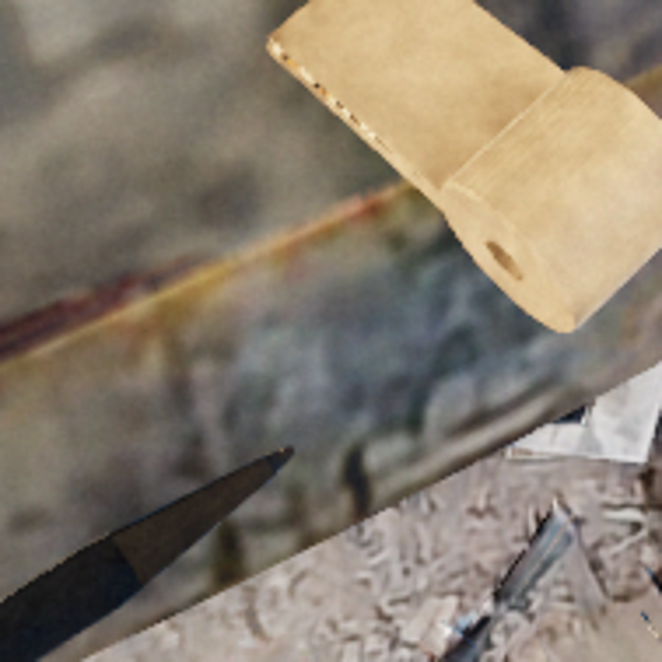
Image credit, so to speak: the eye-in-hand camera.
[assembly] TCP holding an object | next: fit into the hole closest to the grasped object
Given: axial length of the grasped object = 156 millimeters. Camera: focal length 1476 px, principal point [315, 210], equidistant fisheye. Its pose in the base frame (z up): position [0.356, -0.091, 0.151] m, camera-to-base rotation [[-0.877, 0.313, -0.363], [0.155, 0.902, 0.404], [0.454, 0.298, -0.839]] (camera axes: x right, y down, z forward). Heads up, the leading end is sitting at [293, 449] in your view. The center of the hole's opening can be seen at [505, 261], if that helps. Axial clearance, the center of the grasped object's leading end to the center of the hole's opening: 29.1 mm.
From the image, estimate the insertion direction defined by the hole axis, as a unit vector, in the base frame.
[-0.91, -0.40, 0.00]
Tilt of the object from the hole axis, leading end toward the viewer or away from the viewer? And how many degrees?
Away, 8 degrees
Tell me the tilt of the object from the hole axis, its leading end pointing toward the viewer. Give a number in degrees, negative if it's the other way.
-8
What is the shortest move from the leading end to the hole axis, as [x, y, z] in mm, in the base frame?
[-0.2, 0.4, 0.0]
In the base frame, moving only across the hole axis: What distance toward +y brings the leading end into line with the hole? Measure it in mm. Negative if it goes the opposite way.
0
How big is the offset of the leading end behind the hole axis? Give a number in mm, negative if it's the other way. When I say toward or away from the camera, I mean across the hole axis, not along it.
0
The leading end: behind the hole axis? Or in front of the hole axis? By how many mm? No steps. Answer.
0 mm
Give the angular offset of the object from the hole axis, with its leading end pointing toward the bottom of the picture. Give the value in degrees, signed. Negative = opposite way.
8
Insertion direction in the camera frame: [0.74, -0.65, 0.17]
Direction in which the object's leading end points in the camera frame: [0.81, -0.51, 0.29]
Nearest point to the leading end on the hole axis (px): [295, 452]
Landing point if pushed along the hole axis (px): [503, 258]
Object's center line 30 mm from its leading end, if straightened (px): [68, 647]
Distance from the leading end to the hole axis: 0 mm
